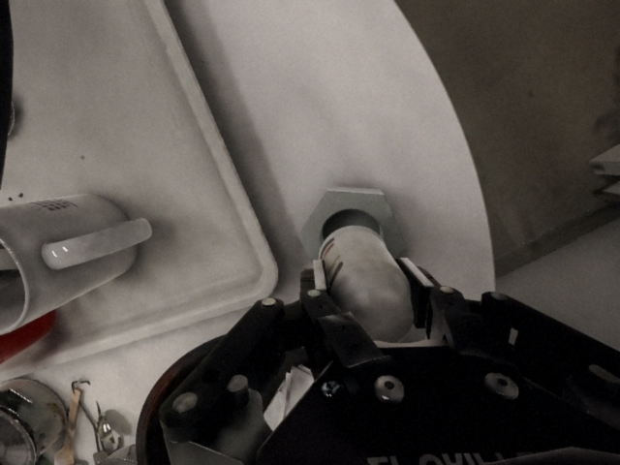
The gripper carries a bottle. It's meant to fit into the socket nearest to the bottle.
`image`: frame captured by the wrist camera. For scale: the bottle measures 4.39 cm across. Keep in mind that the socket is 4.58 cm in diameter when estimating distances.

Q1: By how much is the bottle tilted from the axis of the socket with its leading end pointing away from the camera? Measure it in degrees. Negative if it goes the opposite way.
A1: -4

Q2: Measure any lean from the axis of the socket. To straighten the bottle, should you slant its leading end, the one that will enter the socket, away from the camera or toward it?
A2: away

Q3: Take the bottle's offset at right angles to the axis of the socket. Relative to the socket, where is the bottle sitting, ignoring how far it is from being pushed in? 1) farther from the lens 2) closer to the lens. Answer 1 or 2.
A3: 1

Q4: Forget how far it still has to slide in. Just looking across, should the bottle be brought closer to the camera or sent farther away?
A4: closer
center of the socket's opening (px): [350, 240]
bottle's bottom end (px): [352, 257]
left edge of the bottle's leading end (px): [318, 260]
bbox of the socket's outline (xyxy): [319, 208, 383, 269]
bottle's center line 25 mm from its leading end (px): [360, 274]
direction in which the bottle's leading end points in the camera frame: [-0.03, -0.30, 0.95]

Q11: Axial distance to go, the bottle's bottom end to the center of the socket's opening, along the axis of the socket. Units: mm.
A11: Hard to tell at this size: roughly 24 to 46 mm. A closer look would settle it.
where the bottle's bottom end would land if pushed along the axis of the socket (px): [352, 245]
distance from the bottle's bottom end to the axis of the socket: 4.3 mm
